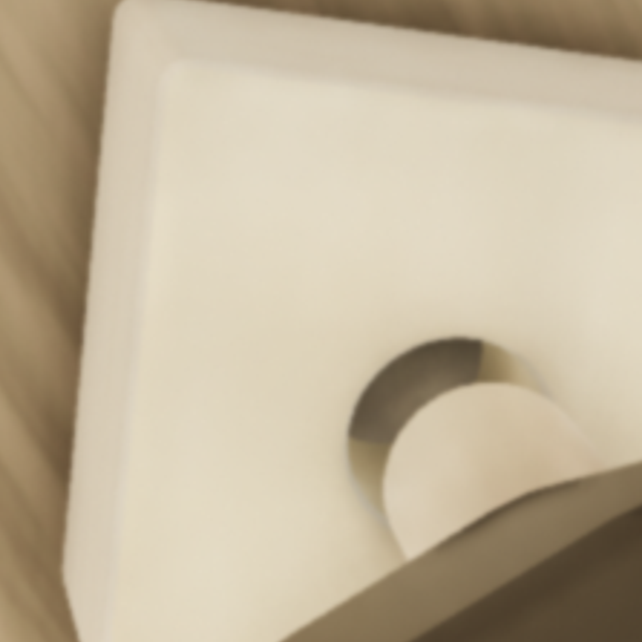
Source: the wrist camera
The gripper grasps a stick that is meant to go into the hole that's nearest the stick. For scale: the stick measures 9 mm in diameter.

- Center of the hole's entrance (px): (454, 443)
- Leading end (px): (485, 481)
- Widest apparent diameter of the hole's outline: 212 px
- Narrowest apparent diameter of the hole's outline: 192 px
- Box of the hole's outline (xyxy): [349, 341, 557, 541]
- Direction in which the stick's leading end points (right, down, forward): [-0.24, -0.32, 0.92]
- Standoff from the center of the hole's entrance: 4 mm
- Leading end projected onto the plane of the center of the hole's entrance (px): (459, 446)

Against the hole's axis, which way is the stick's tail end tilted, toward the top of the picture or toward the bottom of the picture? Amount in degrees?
4.3° up

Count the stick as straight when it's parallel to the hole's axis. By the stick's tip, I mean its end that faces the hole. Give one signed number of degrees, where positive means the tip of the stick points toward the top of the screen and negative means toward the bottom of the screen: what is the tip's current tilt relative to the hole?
-4.3

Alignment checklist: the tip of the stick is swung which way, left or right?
right

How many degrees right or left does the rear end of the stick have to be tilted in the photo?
3.1° right.
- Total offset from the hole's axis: 0 mm
